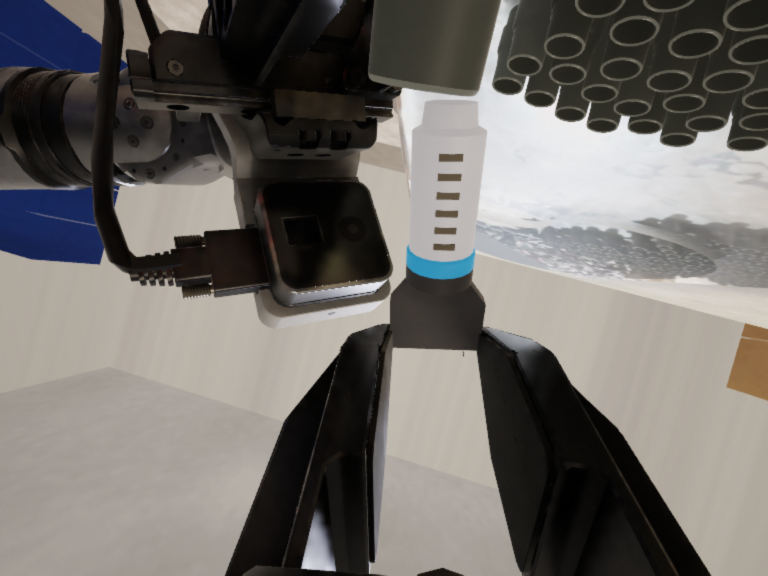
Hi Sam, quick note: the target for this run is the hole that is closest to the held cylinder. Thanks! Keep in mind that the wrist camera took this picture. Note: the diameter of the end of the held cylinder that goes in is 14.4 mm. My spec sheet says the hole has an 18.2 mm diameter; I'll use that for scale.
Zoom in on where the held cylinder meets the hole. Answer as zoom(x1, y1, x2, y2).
zoom(300, 0, 620, 320)
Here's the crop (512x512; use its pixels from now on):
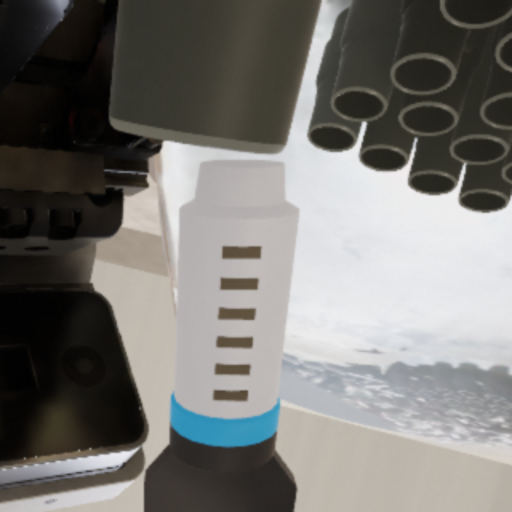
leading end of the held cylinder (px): x=242, y=163
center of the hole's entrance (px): x=196, y=138
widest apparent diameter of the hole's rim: 157 px
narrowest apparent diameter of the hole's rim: 10 px
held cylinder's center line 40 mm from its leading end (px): x=221, y=456
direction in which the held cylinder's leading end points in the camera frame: [-0.01, -0.86, -0.51]
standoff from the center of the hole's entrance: 2 mm
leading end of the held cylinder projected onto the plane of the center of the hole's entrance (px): x=245, y=146
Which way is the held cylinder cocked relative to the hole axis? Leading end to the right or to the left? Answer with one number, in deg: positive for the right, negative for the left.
-8
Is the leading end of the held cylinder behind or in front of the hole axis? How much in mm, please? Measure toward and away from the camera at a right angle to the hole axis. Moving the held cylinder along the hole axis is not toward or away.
Can't tell exactly from this view: probably between 8 mm in front and 4 mm behind. A closer look or another angle would help.
